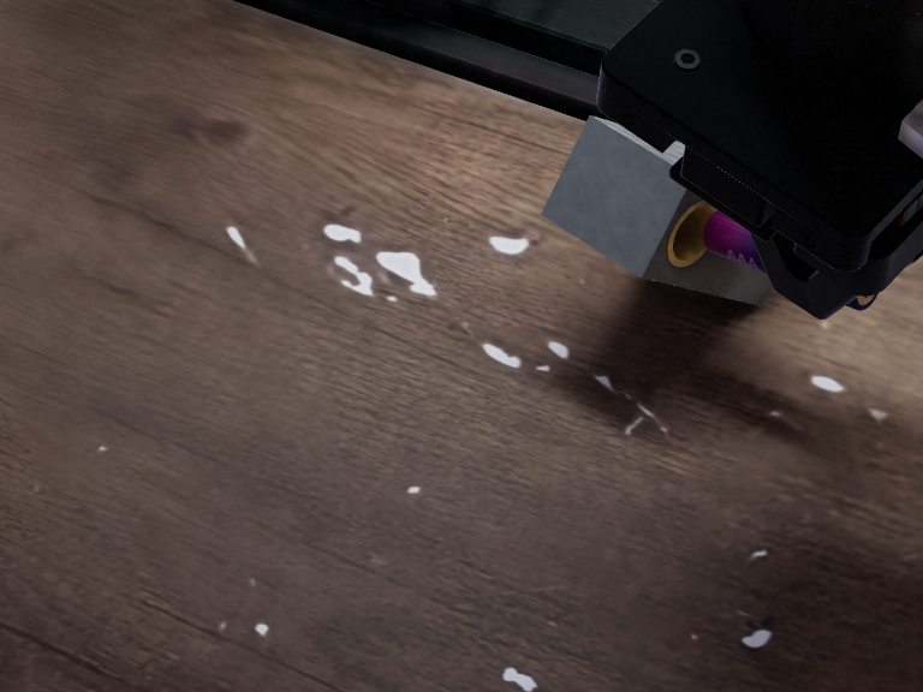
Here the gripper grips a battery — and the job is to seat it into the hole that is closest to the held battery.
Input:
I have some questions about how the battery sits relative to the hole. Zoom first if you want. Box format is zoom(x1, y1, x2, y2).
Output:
zoom(650, 160, 780, 290)
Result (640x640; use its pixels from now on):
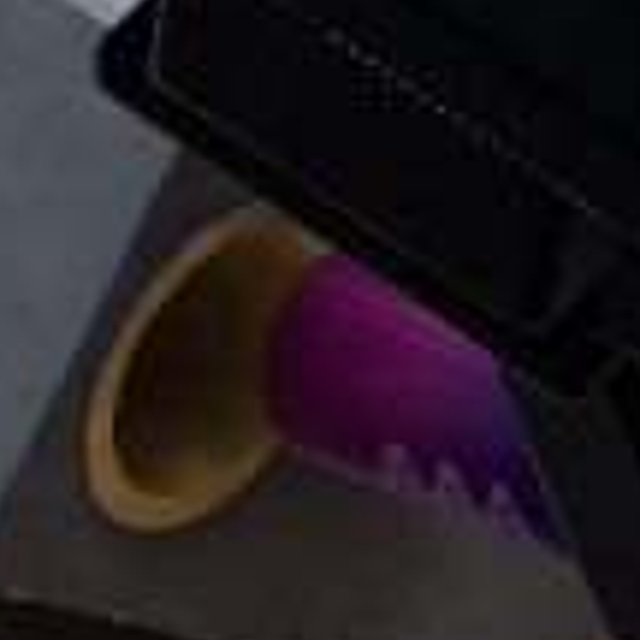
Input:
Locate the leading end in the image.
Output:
[319, 341]
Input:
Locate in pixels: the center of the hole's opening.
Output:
[216, 364]
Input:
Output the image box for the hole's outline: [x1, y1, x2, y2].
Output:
[112, 231, 319, 497]
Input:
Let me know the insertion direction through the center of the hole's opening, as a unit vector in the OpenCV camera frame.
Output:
[-0.68, -0.46, 0.57]
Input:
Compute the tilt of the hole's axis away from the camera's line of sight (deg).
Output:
58°
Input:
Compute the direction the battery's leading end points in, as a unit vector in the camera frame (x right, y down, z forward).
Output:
[-0.73, -0.32, 0.60]
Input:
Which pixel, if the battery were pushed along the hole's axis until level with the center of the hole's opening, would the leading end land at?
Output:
[304, 332]
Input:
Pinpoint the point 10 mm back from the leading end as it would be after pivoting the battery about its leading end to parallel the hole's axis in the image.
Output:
[478, 439]
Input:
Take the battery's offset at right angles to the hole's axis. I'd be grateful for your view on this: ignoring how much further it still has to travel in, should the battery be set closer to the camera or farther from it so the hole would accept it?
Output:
closer
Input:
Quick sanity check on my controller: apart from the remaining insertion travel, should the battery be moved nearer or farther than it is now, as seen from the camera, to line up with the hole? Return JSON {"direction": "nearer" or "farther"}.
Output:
{"direction": "nearer"}
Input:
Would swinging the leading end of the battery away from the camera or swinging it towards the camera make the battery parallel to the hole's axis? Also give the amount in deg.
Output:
Towards, 3°
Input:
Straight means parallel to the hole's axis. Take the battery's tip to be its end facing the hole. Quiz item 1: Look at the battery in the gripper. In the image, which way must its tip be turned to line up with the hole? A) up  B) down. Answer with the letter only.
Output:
A
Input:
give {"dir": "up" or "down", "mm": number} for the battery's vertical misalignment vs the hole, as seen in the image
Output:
{"dir": "up", "mm": 3.4}
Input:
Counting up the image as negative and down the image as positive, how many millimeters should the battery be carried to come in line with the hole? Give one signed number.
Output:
+3.4 mm
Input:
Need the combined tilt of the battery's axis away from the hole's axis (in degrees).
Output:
9°
